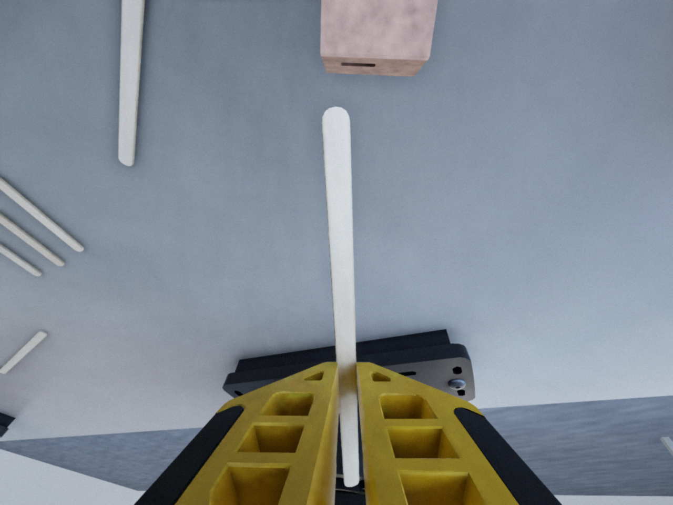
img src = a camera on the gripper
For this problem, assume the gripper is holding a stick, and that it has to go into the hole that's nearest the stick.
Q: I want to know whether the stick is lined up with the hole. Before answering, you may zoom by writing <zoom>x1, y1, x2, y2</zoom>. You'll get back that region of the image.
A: <zoom>230, 50, 450, 270</zoom>
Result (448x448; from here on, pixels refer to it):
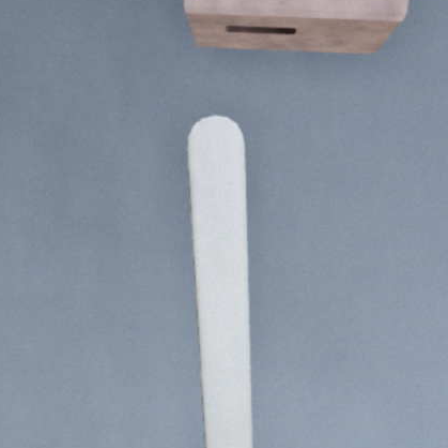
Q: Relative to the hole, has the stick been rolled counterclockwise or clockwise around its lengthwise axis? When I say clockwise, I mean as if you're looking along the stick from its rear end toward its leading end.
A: Clockwise
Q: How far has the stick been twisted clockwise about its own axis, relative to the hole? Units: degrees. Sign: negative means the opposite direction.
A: 11
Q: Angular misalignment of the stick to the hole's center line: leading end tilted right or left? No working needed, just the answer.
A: Left
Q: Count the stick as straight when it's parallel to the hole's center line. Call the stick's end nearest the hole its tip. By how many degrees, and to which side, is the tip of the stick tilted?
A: 5° to the left
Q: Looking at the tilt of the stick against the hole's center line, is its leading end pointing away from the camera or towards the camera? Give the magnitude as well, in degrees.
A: 0 degrees
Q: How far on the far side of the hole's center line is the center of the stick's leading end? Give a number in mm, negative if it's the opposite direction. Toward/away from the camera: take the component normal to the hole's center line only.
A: -0.1
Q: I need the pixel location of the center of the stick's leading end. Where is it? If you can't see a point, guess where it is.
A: (214, 115)
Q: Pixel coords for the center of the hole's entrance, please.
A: (260, 30)
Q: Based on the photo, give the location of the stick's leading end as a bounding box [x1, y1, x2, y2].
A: [188, 114, 240, 117]
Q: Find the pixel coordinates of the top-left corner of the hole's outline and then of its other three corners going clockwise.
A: (224, 25), (297, 28), (295, 34), (225, 31)
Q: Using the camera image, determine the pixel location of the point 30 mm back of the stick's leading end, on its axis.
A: (225, 376)
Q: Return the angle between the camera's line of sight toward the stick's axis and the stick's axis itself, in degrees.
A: 83 degrees
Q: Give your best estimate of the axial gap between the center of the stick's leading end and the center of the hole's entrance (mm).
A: 8.1 mm
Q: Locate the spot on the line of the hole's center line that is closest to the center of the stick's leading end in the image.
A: (254, 118)
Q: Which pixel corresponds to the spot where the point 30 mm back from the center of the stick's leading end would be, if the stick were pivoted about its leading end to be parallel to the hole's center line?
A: (203, 376)
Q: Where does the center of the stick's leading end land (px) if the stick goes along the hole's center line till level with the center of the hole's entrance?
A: (217, 27)
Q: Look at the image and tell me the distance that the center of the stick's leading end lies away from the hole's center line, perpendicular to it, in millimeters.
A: 4.5 mm
